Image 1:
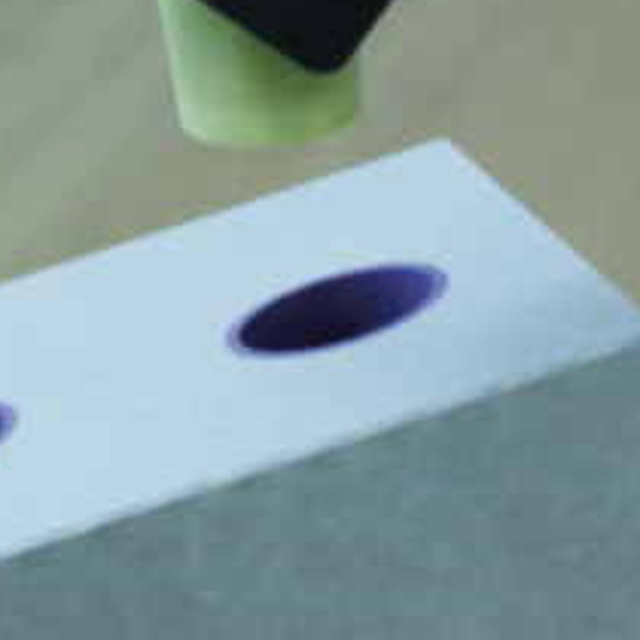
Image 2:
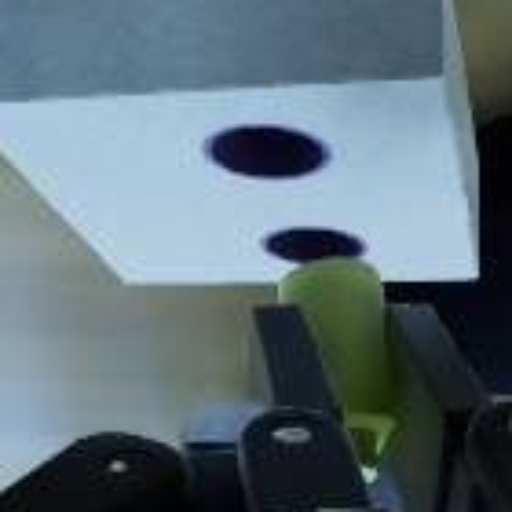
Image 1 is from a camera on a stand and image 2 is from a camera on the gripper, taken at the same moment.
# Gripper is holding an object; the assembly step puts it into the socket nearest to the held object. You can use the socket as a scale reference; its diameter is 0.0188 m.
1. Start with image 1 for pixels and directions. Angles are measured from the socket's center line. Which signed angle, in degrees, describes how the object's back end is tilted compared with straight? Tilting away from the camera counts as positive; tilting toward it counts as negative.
-8.8°

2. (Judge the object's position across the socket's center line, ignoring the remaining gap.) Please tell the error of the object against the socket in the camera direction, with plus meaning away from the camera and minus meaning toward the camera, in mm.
-11.5 mm

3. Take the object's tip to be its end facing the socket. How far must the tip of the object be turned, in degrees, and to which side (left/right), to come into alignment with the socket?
9.1 degrees, right
